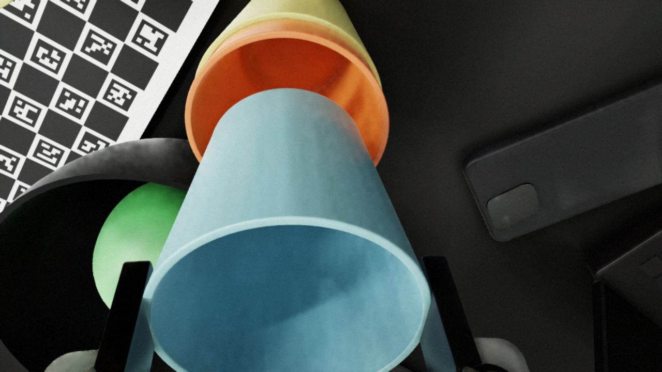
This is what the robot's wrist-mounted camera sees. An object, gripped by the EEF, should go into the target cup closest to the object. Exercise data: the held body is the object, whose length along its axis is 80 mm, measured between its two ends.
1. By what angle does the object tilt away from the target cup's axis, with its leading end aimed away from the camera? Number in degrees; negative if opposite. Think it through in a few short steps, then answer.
Leading end at (287, 152)
50 mm back along its center line: (288, 244)
If it were straight, that would be at (278, 239)
The difference has a component of 5.0 px further from the camera
At about 2.39 px/mm, that's 5.0 / 2.39 = 2.1 mm
Its rear end leans asin(2.1 / 50) = 2° that way, so its leading end points nearer to the camera
Final answer: -2
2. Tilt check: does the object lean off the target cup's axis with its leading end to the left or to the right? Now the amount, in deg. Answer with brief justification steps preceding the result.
Leading end at (287, 152)
50 mm back along its center line: (288, 244)
If it were straight, that would be at (278, 239)
The difference has a component of 10.2 px to the right
At about 3.21 px/mm, that's 10.2 / 3.21 = 3.2 mm
Its rear end leans asin(3.2 / 50) = 4° that way, so its leading end points to the left
Final answer: 4° left
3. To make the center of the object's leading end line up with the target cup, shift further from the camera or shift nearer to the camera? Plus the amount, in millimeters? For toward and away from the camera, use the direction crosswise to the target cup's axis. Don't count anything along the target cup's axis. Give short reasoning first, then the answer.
Leading end at (287, 152), target cup at (287, 130)
Gap along the axis ≈ 4.6 mm
Pushed straight in, it lands at (288, 146)
Its miss has a component of 16.1 px further from the camera
Scale that way ≈ 2.21 px/mm
Offset = 16.1 / 2.21 = 7.3 mm
Final answer: 7.3 mm nearer
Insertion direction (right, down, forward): [-0.01, -0.59, 0.81]
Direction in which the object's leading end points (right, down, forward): [-0.07, -0.63, 0.78]
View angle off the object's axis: 35°
